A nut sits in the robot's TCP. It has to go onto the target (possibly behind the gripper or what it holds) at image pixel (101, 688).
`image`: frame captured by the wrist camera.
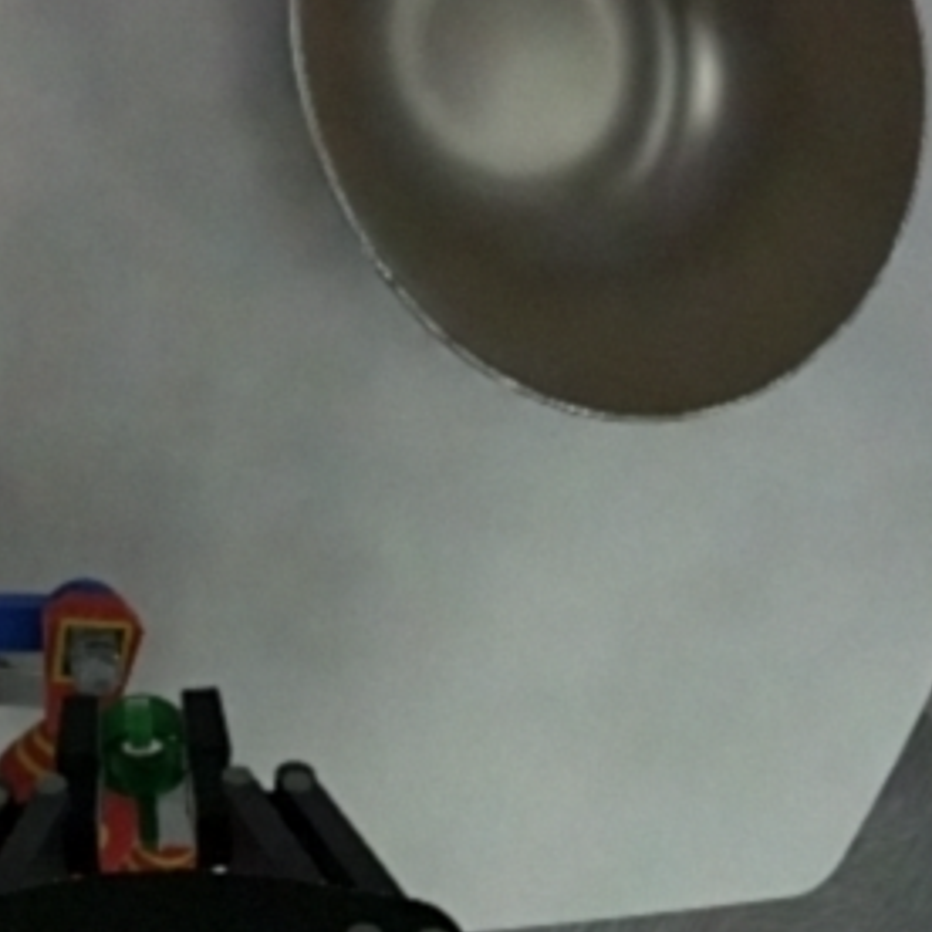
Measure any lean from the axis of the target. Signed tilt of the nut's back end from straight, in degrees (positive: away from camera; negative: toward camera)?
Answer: +5°

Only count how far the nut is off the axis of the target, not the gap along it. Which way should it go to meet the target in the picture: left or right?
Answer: Left

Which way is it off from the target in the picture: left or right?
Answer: Right

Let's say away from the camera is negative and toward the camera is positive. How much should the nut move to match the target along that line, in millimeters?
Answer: -1.6 mm

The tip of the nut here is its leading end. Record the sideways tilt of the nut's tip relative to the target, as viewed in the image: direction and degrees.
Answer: Right, 5°

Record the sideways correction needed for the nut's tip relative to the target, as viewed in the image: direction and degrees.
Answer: Left, 5°

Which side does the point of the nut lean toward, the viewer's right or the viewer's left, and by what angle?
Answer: The viewer's right, 5°
